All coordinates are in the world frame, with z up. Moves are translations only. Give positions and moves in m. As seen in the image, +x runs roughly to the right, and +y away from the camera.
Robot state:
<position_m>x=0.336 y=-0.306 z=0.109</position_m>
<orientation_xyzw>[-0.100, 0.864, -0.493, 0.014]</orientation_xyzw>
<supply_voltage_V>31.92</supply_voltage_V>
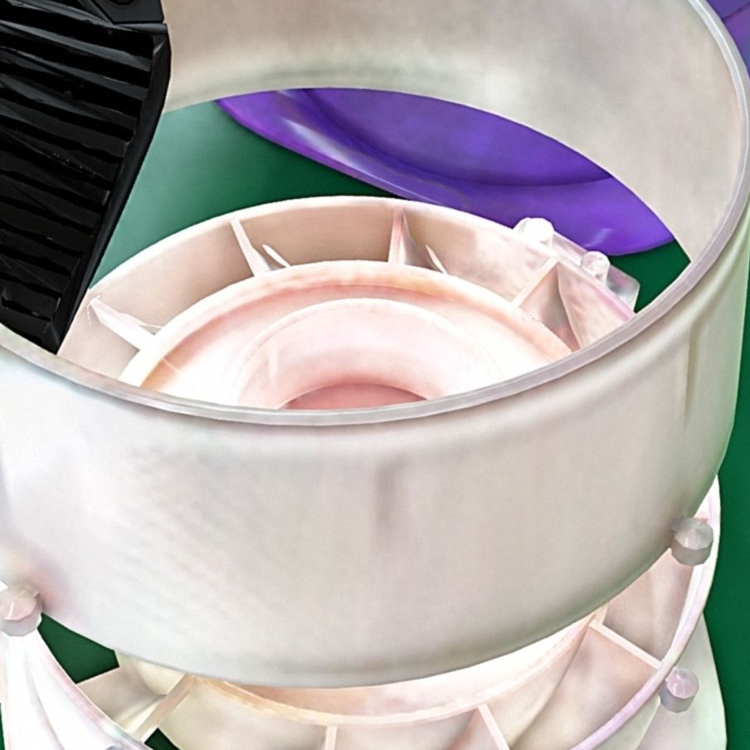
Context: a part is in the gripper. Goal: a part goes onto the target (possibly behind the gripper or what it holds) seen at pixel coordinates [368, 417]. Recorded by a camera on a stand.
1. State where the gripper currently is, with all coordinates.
x=0.336 y=-0.306 z=0.109
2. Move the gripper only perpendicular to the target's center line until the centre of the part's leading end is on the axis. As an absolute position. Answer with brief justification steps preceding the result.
Now at x=0.336 y=-0.306 z=0.109
Move by x=0.007 y=0.000 z=0.000
x: 0.336 + 0.007 = 0.343
y: -0.306 + 0.000 = -0.306
z: 0.109 + 0.000 = 0.109
Answer: x=0.343 y=-0.306 z=0.109
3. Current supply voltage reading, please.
31.92 V
